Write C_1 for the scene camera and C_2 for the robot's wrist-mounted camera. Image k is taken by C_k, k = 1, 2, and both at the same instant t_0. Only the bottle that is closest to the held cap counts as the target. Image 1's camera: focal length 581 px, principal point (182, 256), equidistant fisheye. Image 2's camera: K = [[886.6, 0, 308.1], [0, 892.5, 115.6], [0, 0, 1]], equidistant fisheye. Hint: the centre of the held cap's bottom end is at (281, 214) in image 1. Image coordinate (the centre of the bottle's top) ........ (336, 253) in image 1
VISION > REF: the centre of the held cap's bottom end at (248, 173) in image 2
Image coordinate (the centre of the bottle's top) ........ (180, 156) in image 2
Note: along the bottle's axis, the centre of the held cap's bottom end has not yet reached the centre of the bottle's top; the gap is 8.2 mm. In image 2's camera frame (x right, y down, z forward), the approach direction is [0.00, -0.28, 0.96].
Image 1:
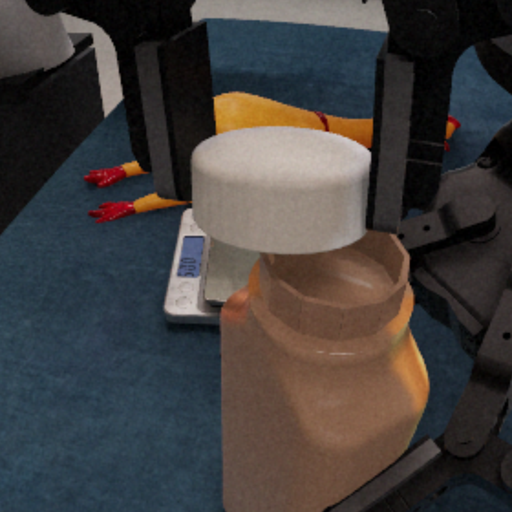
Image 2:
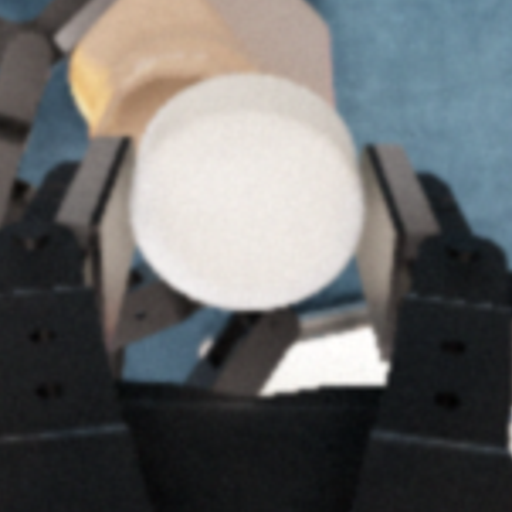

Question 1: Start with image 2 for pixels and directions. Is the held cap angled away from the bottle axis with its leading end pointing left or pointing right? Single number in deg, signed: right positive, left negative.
-7

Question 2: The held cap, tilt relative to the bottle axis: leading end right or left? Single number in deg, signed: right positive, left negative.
-7

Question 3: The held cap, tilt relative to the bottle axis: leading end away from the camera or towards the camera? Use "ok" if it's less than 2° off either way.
towards
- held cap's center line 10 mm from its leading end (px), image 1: (283, 172)
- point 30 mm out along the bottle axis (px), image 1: (350, 139)
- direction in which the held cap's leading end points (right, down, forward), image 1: [0.03, 0.89, 0.46]
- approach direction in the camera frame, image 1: [0.06, 0.76, 0.64]
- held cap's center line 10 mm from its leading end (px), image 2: (247, 204)
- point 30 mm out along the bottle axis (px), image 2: (155, 217)
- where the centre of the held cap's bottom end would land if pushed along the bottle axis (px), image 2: (251, 159)
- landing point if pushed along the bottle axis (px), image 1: (280, 242)
